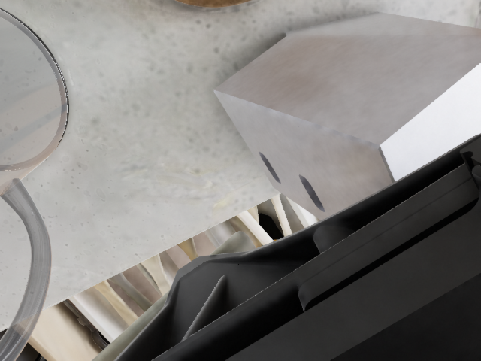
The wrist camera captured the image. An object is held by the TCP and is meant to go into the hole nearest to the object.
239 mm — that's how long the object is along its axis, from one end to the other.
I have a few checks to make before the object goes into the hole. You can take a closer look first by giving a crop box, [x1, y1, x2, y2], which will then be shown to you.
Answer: [220, 150, 370, 300]
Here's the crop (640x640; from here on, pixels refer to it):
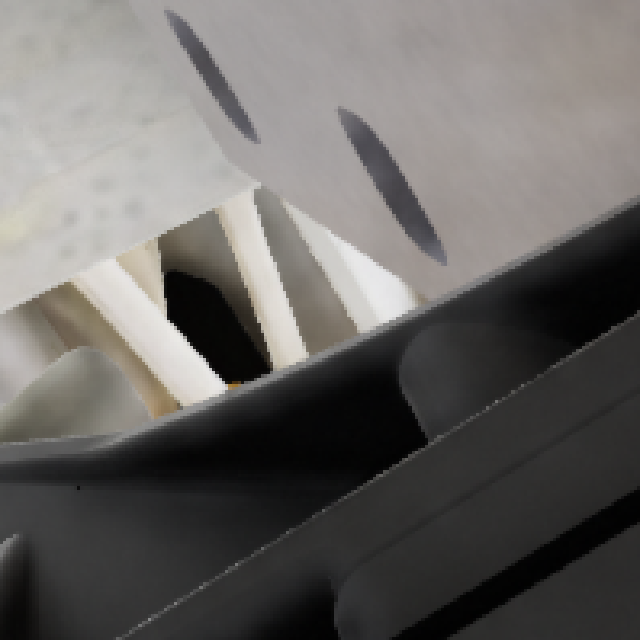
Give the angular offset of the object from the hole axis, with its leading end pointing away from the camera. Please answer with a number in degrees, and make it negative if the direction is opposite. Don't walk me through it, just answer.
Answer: +8
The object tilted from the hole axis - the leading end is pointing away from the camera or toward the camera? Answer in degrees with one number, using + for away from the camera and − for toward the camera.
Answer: +8
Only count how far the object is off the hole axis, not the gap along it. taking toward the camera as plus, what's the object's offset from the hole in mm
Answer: +7 mm
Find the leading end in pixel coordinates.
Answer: [136, 399]
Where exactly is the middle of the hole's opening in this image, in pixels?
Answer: [392, 187]
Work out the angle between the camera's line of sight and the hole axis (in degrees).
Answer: 75°
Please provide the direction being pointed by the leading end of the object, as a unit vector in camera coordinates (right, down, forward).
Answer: [0.75, -0.61, 0.27]
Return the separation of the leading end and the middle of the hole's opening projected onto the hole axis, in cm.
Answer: 3.5 cm
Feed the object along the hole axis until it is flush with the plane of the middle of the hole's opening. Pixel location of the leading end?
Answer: [408, 178]
